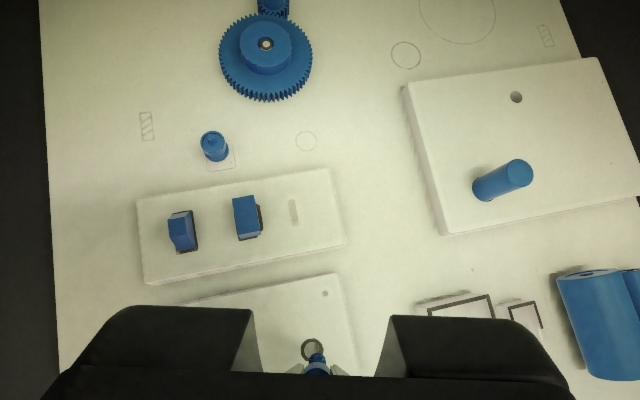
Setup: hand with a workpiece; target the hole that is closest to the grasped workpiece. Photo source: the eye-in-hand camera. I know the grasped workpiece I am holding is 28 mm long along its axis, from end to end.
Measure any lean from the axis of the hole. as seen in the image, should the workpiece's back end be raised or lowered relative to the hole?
it should be raised.
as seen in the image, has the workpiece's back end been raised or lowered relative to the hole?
it's been lowered.
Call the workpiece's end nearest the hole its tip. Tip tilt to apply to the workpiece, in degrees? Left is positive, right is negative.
+7°
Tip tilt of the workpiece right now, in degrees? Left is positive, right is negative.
-7°
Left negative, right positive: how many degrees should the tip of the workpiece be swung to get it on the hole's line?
-7°
